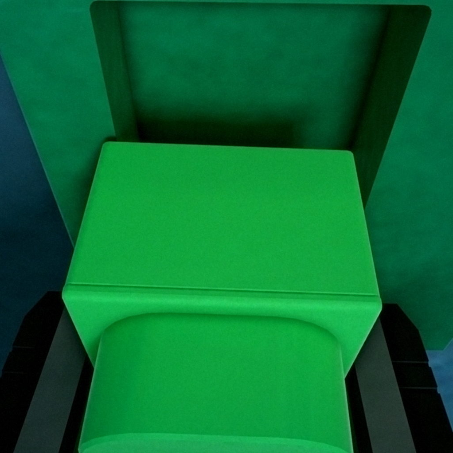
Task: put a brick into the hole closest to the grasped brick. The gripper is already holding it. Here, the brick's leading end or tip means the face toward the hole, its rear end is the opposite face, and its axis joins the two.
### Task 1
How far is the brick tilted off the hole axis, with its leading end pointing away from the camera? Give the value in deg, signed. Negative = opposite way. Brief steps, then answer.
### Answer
If it were straight, the brick would be seen about 57° from end-on
It's seen about 58° from end-on
Its rear end leans 58 - 57 = 1° away from the camera, so its leading end points towards the camera
Answer: -1
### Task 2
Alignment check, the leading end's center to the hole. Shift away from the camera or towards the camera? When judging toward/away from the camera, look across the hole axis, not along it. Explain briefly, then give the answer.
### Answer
Leading end at (223, 281), hole at (247, 216)
Gap along the axis ≈ 1.7 mm
Pushed straight in, it lands at (223, 273)
Its miss has a component of 57.1 px away from the camera
Scale that way ≈ 3.61 px/mm
Offset = 57.1 / 3.61 = 15.8 mm
Answer: Towards
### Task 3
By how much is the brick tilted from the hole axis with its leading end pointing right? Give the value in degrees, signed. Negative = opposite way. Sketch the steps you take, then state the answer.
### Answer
Leading end at (223, 281)
20 mm back along its center line: (218, 394)
If it were straight, that would be at (221, 393)
The difference has a component of 2.8 px left
At about 6.63 px/mm, that's 2.8 / 6.63 = 0.4 mm
Its rear end leans asin(0.4 / 20) = 1° that way, so its leading end points right
Answer: 1
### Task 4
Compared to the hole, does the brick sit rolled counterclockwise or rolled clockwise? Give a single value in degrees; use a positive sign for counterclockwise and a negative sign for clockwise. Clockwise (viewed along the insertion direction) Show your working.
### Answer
Across its leading end, its midline runs from (132, 278) to (314, 285)
Matched to the hole, that would run from (132, 278) to (314, 284)
So it's rolled about 1° clockwise
Answer: -1
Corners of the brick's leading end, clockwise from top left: (101, 140), (354, 149), (291, 360), (149, 355)
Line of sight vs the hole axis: 50 deg
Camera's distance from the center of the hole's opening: 7.7 cm
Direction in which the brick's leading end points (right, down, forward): [0.03, -0.78, 0.63]
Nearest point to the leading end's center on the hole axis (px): (247, 224)
